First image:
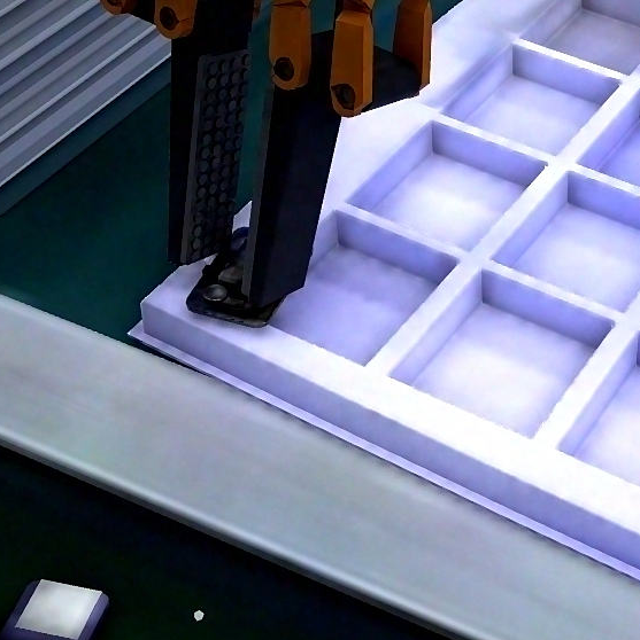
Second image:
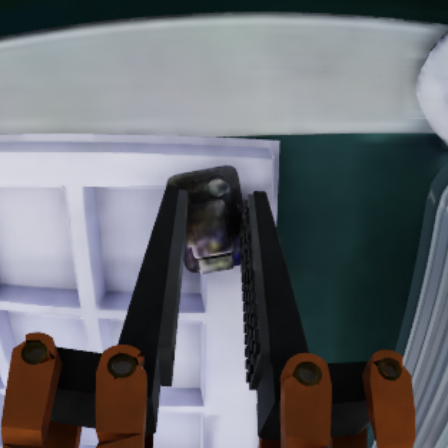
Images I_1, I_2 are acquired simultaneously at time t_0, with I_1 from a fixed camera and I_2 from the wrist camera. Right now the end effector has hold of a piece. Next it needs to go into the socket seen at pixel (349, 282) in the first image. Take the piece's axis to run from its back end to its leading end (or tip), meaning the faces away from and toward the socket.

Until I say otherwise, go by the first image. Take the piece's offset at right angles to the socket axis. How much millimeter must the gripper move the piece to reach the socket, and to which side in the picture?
29 mm to the right
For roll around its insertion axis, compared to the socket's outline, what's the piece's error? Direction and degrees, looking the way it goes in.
Counterclockwise 12°
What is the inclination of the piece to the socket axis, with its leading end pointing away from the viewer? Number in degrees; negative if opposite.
+1
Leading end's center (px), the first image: (251, 277)
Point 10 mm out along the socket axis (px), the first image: (347, 257)
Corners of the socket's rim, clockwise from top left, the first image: (229, 307), (334, 208), (461, 259), (364, 366)
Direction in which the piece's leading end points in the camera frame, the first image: [-0.07, 0.65, 0.76]
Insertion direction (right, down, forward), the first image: [-0.07, 0.67, 0.74]
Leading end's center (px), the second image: (210, 220)
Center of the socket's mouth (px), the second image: (146, 254)
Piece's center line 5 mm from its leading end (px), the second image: (210, 225)
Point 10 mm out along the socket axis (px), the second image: (143, 266)
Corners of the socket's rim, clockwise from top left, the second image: (82, 185), (207, 186), (206, 313), (96, 309)
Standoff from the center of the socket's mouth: 2 mm
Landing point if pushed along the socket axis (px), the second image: (210, 218)
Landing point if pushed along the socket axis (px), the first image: (252, 282)
